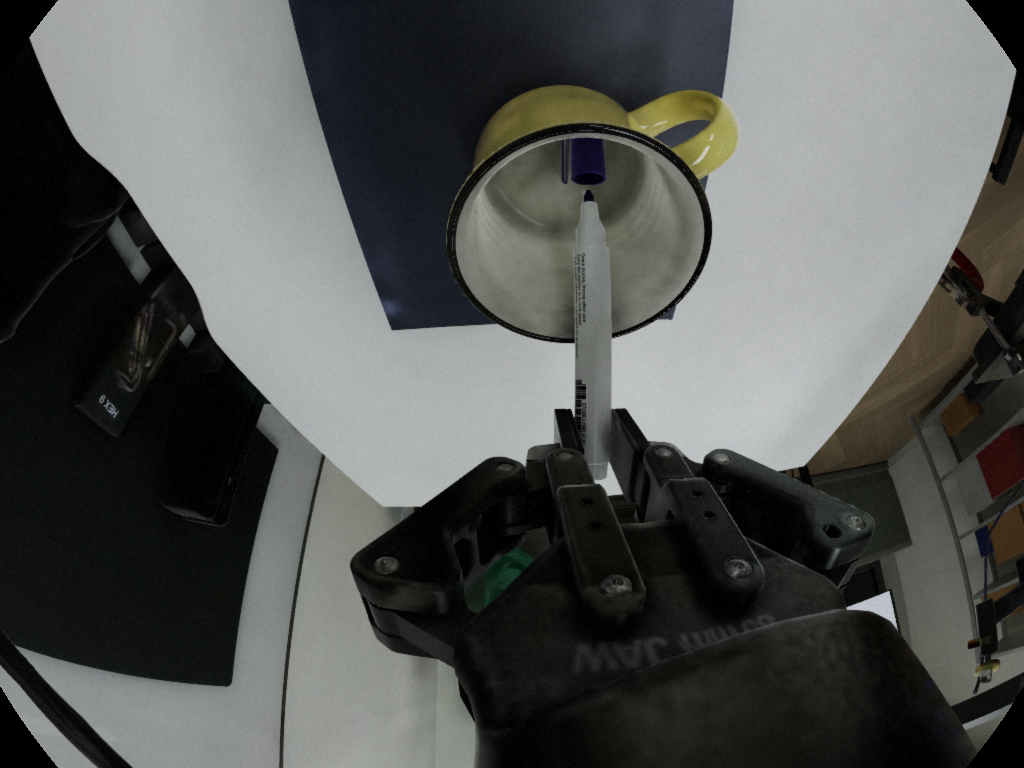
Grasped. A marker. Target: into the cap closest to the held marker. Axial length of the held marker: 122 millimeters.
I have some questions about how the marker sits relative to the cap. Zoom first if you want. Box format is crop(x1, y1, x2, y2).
crop(530, 140, 640, 250)
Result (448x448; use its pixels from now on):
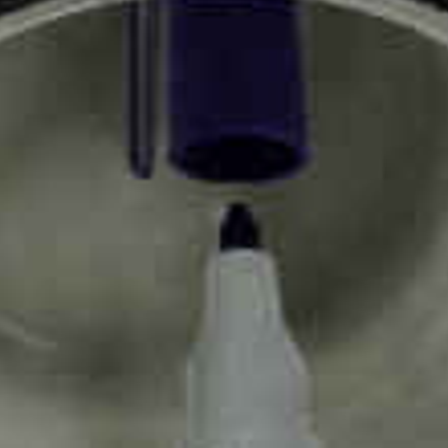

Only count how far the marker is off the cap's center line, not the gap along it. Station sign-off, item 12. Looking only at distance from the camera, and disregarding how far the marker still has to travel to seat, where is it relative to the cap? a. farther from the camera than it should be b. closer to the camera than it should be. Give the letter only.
a

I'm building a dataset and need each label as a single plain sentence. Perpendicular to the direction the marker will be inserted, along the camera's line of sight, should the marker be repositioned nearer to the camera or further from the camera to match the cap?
It should be repositioned nearer to the camera.
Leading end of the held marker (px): [237, 203]
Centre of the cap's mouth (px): [238, 159]
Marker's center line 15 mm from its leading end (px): [244, 327]
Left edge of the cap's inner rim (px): [176, 160]
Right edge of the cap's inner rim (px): [300, 159]
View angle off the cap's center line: 67°
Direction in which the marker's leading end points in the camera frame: [0.01, -1.00, 0.02]
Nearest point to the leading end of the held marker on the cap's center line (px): [240, 197]
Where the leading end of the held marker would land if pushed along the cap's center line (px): [236, 166]
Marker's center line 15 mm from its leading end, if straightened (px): [241, 332]
